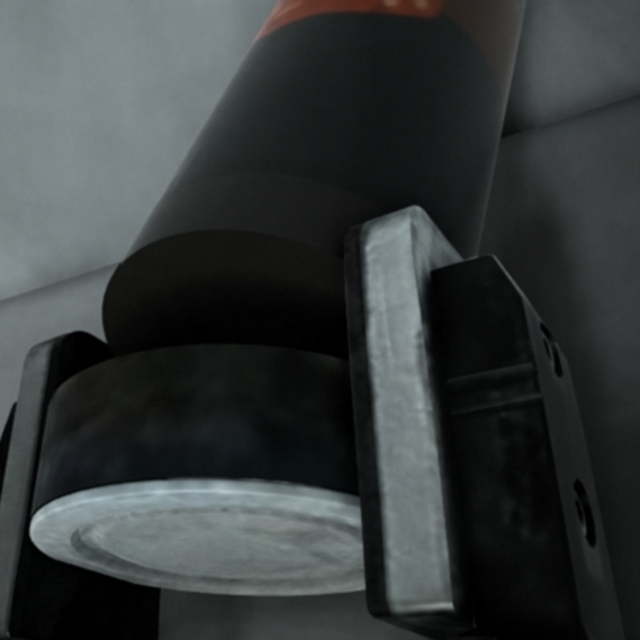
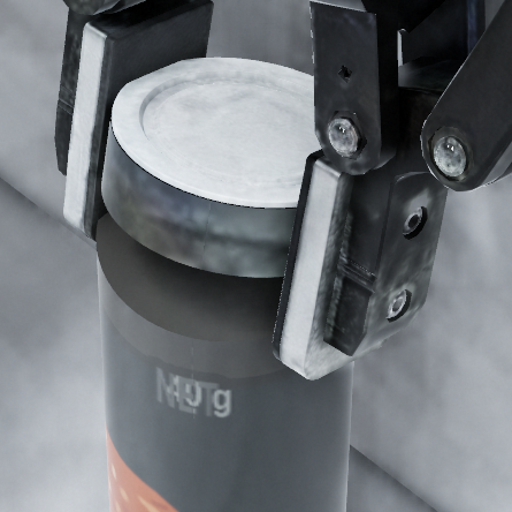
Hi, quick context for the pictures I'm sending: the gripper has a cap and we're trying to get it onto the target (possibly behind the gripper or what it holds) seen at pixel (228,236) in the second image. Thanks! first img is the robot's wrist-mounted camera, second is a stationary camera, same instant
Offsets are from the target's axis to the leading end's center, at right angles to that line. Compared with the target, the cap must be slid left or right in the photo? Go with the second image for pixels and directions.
Left

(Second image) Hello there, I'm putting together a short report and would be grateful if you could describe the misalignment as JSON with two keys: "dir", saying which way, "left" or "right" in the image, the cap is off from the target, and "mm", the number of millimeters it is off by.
{"dir": "right", "mm": 1.0}

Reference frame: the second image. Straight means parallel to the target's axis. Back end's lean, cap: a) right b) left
a

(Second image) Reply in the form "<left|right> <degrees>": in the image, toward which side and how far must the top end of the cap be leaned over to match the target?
left 8

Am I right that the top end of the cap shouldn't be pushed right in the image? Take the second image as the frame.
Yes

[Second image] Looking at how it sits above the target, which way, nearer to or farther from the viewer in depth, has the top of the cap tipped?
Away from the viewer

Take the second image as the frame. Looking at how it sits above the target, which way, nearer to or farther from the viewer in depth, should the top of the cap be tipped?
Toward the viewer
